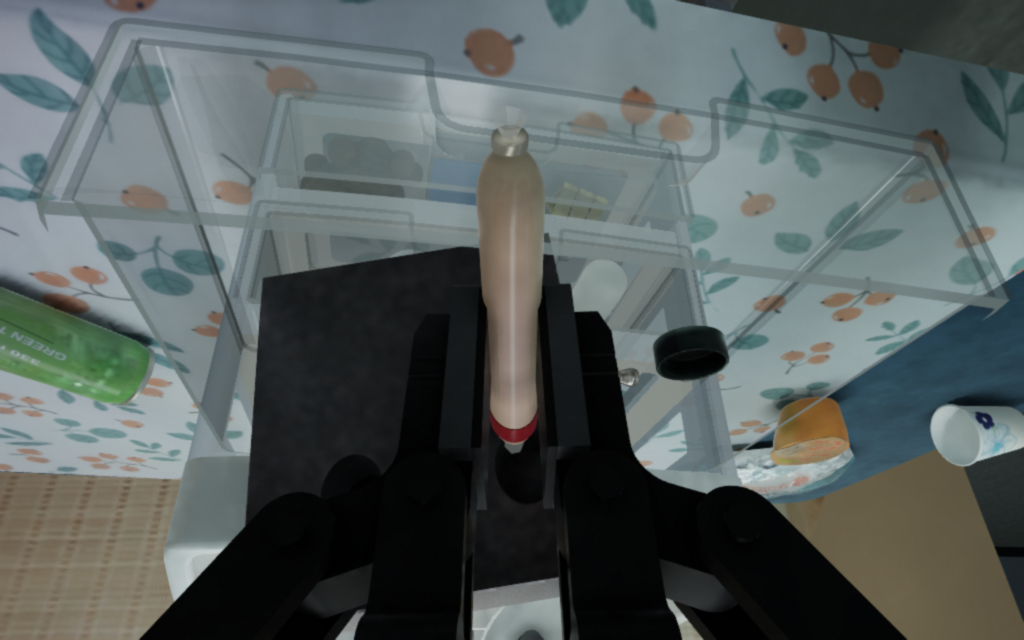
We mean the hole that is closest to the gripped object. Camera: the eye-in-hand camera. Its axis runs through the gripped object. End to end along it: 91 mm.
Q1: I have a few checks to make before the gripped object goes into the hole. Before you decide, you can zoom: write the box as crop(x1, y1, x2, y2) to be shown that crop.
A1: crop(380, 280, 680, 580)
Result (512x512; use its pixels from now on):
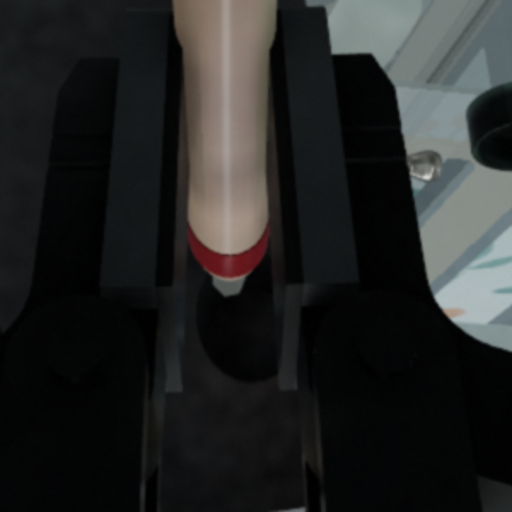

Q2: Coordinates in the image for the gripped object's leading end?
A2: x=229, y=276

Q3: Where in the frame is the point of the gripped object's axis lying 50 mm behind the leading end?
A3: x=226, y=49

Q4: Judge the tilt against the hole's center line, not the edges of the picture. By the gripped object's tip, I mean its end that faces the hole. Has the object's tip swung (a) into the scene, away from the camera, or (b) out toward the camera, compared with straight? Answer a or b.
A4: b

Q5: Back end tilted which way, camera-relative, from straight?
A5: Away from the camera.

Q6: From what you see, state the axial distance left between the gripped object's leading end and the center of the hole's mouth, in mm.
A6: 3.6 mm

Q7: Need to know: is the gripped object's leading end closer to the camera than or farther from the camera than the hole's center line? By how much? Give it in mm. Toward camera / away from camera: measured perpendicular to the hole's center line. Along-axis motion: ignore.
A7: farther, 5.0 mm

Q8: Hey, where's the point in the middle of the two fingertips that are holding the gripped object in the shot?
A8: x=226, y=105

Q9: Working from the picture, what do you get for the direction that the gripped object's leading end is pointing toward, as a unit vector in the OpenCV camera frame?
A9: [0.01, 0.66, 0.75]

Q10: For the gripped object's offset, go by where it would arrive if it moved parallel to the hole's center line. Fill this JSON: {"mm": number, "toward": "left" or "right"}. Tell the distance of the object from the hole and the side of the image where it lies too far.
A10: {"mm": 2.0, "toward": "left"}

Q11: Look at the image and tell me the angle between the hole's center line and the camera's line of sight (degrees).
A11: 18°

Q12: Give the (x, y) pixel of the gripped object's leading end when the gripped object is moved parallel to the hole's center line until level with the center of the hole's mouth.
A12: x=230, y=284
